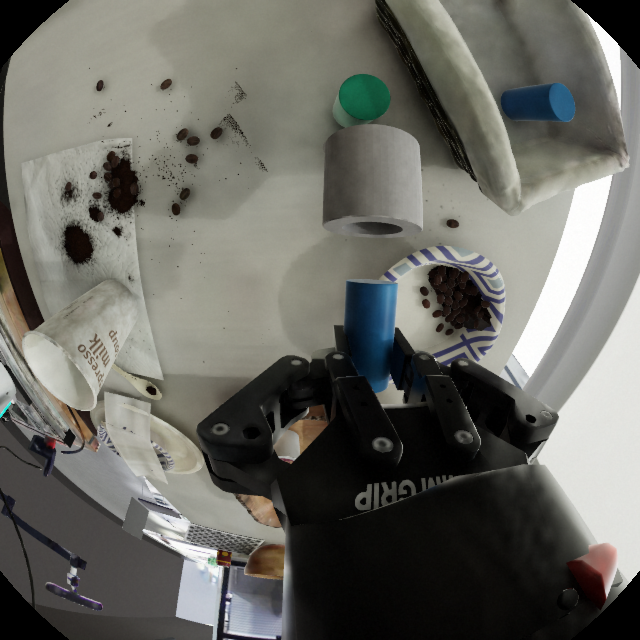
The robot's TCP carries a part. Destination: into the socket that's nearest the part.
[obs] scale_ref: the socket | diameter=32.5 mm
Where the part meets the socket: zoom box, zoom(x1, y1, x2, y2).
zoom(210, 170, 480, 440)
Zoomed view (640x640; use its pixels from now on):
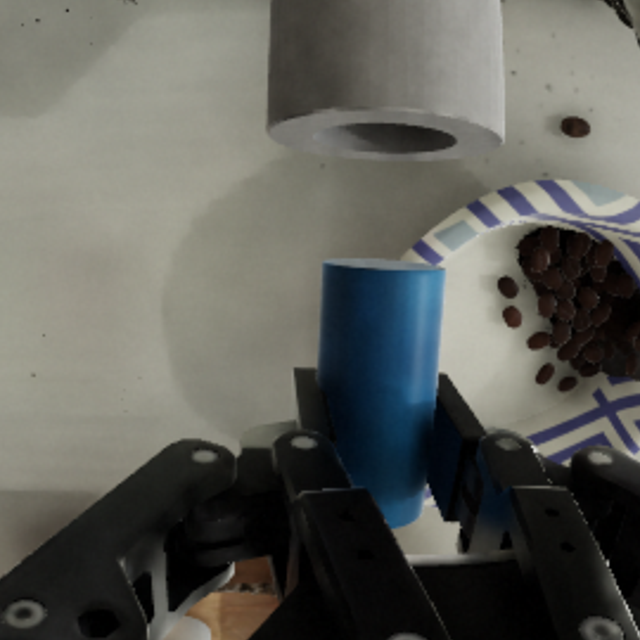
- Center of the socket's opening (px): (385, 139)
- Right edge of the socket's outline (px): (456, 142)
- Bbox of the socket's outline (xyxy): [314, 122, 456, 153]
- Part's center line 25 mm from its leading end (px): (377, 370)
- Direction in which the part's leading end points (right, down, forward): [0.03, -0.97, -0.23]
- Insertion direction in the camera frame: [0.03, -0.99, -0.12]
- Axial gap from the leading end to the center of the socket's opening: 28.3 mm
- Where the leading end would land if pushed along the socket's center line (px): (387, 142)
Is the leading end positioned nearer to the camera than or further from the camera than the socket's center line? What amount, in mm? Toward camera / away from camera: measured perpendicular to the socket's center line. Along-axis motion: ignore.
Unclear from this view: probably between 2.0 mm further and 13.0 mm further. A closer look or another angle would help.
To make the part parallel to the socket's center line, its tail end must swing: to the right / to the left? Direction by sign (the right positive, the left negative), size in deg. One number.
0.9
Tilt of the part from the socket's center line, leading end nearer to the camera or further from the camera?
Nearer
